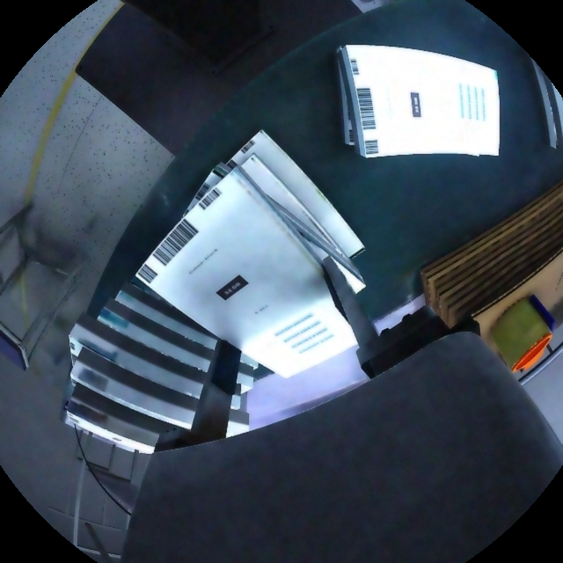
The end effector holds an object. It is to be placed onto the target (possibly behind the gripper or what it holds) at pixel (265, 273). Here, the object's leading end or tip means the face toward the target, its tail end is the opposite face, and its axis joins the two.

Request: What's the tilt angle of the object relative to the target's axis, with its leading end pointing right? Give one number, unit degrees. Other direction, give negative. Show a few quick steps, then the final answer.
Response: Leading end at (267, 288)
20 mm back along its center line: (267, 307)
If it were straight, that would be at (267, 308)
The difference has a component of 0.5 px right
At about 1.53 px/mm, that's 0.5 / 1.53 = 0.3 mm
Its tail end leans asin(0.3 / 20) = 1° that way, so its leading end points left
=> -1
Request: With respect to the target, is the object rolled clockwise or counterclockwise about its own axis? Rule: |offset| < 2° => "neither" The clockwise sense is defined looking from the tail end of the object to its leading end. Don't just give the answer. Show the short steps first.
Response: Across its leading end, its midline runs from (225, 316) to (317, 254)
Matched to the target, that would run from (234, 321) to (309, 246)
So it's rolled about 11° clockwise
=> Clockwise
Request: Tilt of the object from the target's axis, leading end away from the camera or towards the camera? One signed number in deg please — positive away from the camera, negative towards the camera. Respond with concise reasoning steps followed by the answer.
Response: Leading end at (267, 288)
20 mm back along its center line: (267, 307)
If it were straight, that would be at (267, 308)
The difference has a component of 1.2 px towards the camera
At about 1.05 px/mm, that's 1.2 / 1.05 = 1.1 mm
Its tail end leans asin(1.1 / 20) = 3° that way, so its leading end points away from the camera
=> 3
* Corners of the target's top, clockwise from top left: (213, 167), (366, 286), (298, 336), (157, 260)
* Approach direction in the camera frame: [-0.05, -0.64, 0.77]
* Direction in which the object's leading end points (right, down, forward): [-0.06, -0.59, 0.80]
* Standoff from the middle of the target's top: 18.1 mm
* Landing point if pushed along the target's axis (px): (267, 273)
